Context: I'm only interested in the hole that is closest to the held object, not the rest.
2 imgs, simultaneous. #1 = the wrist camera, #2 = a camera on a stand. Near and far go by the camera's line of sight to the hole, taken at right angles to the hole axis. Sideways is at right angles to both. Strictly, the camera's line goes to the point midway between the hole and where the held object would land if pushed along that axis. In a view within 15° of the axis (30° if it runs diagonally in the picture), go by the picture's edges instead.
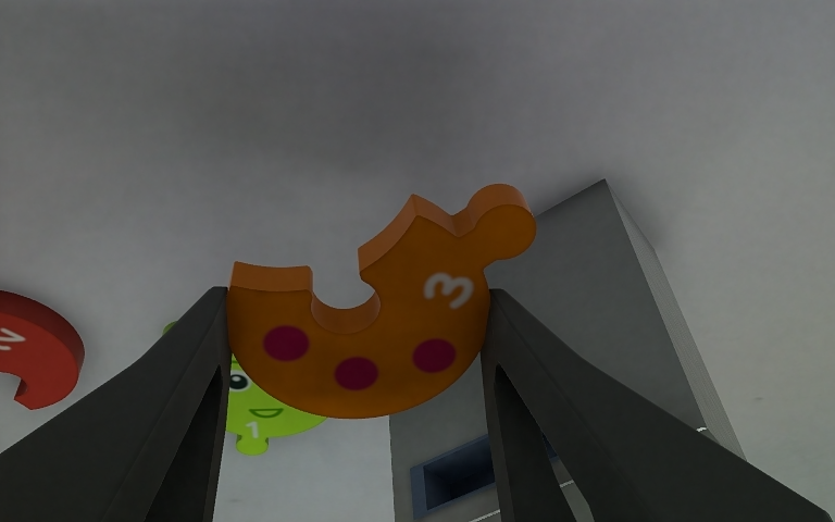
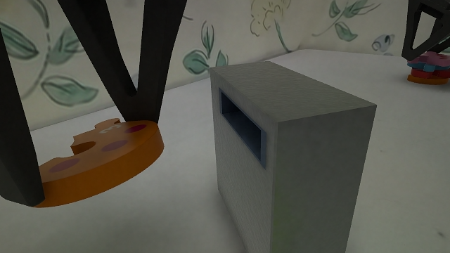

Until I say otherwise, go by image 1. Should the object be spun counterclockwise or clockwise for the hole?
Clockwise
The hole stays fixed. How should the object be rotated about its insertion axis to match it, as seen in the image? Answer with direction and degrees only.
clockwise 8 degrees
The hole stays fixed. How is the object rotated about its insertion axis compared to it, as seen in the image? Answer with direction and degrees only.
counterclockwise 8 degrees
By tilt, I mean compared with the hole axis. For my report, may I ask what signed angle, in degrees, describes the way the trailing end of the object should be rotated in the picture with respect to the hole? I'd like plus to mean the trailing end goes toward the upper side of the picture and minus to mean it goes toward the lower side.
-9°
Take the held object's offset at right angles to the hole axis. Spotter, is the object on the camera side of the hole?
No
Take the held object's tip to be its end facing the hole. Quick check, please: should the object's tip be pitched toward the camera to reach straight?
No
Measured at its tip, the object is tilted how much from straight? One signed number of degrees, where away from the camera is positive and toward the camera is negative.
-4°
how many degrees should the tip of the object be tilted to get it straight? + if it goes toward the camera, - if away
-4°
